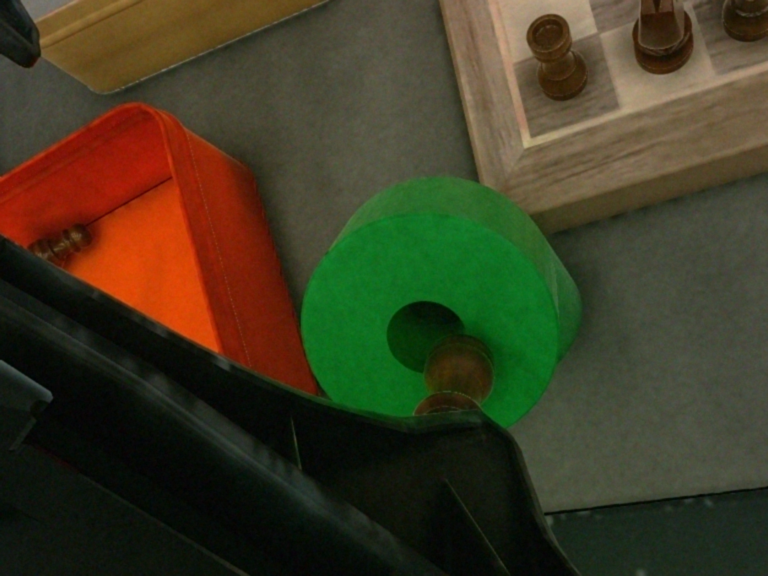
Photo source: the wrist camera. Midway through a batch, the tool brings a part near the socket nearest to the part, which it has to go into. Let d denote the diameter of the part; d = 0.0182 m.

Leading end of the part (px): x=461, y=363
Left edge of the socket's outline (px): x=386, y=329
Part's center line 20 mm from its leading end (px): x=453, y=403
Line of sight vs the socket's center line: 28 degrees
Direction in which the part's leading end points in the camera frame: [0.18, -0.39, 0.90]
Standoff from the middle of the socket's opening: 1.8 mm
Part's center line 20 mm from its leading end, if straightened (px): x=454, y=403
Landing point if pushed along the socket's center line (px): x=461, y=360
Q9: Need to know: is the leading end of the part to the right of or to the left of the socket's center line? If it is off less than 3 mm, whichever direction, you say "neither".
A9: Right
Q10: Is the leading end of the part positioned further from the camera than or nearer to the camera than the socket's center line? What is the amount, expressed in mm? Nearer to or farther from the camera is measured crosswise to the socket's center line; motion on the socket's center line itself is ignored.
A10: Further, 4.2 mm
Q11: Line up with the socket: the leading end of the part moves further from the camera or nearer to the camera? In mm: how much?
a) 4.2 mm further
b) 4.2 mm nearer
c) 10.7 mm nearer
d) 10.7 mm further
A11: b
